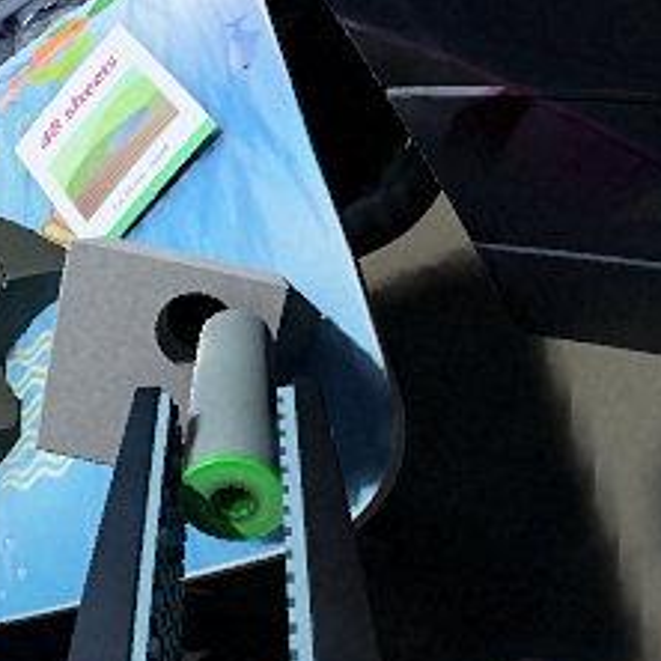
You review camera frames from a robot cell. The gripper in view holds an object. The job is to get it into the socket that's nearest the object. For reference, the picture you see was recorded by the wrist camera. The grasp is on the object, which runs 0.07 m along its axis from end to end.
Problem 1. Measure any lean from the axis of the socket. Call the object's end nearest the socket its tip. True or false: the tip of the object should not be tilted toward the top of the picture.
True
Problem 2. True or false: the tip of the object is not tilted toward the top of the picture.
False
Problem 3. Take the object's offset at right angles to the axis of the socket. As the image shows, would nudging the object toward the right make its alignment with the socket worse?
Yes
